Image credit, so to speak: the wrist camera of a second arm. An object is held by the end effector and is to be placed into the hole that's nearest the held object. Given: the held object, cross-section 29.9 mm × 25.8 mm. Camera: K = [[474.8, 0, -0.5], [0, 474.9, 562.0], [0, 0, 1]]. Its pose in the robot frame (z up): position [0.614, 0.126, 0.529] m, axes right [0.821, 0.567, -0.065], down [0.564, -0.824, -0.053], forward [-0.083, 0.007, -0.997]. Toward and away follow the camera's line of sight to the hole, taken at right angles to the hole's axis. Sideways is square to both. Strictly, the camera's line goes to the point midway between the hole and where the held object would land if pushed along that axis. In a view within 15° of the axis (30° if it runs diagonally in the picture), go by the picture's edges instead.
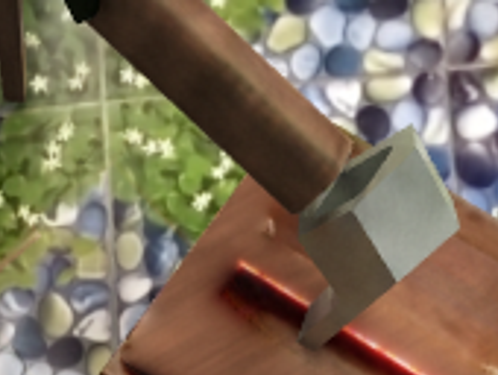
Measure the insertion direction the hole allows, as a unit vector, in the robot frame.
[0.90, 0.00, -0.44]
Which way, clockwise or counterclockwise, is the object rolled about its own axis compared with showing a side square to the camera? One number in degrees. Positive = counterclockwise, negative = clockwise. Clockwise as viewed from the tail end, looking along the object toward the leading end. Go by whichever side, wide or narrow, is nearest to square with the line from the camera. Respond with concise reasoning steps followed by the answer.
Across its leading end, its midline runs from [304, 204] to [348, 161]
Square to the camera, that would run from [303, 208] to [349, 157]
So it's rolled about 27° clockwise
So: -27
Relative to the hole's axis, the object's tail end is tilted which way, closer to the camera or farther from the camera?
Farther
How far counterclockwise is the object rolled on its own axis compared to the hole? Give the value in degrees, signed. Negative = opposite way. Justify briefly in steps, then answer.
Across its leading end, its midline runs from [304, 204] to [348, 161]
Matched to the hole, that would run from [307, 199] to [345, 165]
So it's rolled about 15° counterclockwise
So: 15
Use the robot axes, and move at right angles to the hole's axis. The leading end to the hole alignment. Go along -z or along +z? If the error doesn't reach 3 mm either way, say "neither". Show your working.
Move right ≈ 7.4 mm, along [0.34, 0.63, 0.69]
Move farther from the camera ≈ -0.4 mm, along [-0.28, 0.77, -0.57]
z: 7.4 × 0.69 + -0.4 × -0.57 = 5.3 mm
So: +z
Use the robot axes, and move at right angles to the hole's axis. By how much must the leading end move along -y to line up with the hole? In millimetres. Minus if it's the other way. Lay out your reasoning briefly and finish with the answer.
Move right ≈ 7.4 mm, along [0.34, 0.63, 0.69]
Move farther from the camera ≈ -0.4 mm, along [-0.28, 0.77, -0.57]
y: 7.4 × 0.63 + -0.4 × 0.77 = 4.4 mm
So: -4.4
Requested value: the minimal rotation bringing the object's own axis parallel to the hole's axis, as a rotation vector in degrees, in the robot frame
[0, 13, 0]
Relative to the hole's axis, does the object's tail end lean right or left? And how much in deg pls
Left, 10°
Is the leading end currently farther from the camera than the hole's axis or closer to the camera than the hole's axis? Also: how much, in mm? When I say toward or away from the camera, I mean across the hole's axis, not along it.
Hard to tell from this view: somewhere between 14.0 mm closer and 4.0 mm farther. I'd look again from closer, or from another side.
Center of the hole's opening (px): [351, 183]
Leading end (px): [325, 183]
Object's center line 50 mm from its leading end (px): [250, 111]
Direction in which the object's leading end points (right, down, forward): [0.81, 0.57, 0.14]
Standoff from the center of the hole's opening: 8.4 mm
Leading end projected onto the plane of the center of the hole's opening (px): [334, 197]
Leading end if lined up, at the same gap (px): [342, 169]
